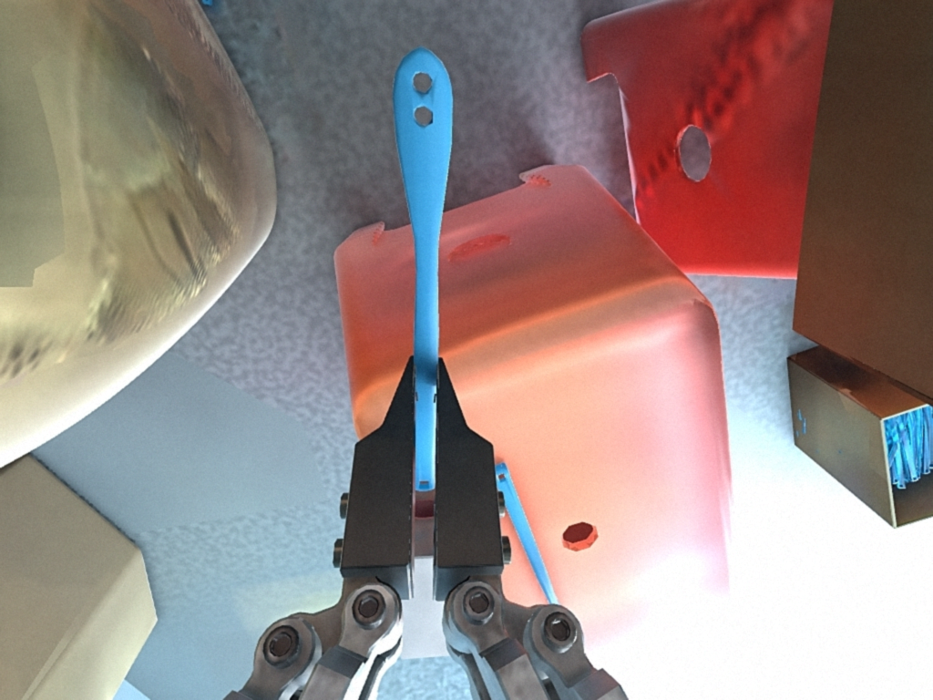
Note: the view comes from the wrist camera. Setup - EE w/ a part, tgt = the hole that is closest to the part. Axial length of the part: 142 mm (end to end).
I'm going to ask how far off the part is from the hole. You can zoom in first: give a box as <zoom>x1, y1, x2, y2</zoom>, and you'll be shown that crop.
<zoom>370, 410, 510, 550</zoom>
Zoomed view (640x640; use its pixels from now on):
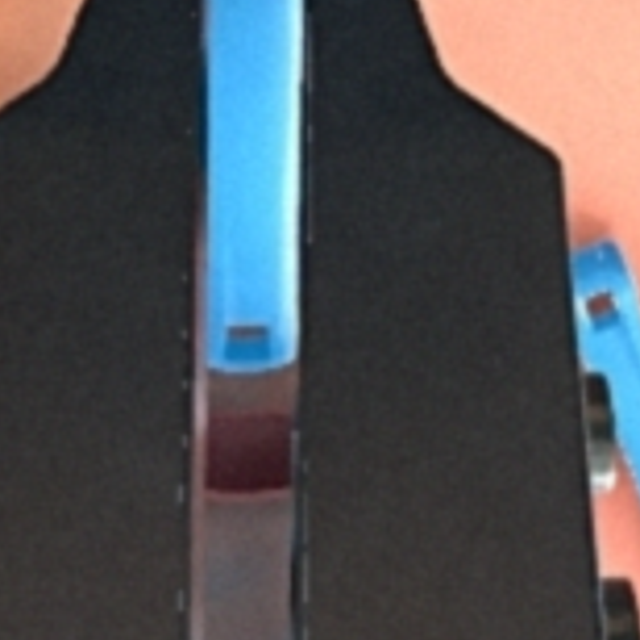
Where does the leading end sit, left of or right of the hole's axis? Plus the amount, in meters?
Left, 0.0001 m
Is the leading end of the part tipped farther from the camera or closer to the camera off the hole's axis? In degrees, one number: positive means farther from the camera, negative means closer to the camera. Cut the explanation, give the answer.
20
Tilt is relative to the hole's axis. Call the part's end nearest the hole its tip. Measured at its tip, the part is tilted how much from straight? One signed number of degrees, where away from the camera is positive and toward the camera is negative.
+20°
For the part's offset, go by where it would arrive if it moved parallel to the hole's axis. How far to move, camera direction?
1.9 mm toward the camera.
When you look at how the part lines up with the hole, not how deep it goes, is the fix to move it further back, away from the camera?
No
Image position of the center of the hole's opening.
(246, 453)
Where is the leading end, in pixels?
(246, 345)
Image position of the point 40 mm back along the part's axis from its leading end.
(248, 37)
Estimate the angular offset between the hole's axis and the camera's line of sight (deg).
48°
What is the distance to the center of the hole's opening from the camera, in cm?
18.7 cm
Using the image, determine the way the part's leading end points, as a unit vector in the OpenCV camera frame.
[-0.07, 0.74, 0.67]
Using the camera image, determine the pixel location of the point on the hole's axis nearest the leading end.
(247, 360)
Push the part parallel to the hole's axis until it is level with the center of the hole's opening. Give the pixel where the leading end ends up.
(246, 438)
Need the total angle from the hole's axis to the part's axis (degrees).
20°
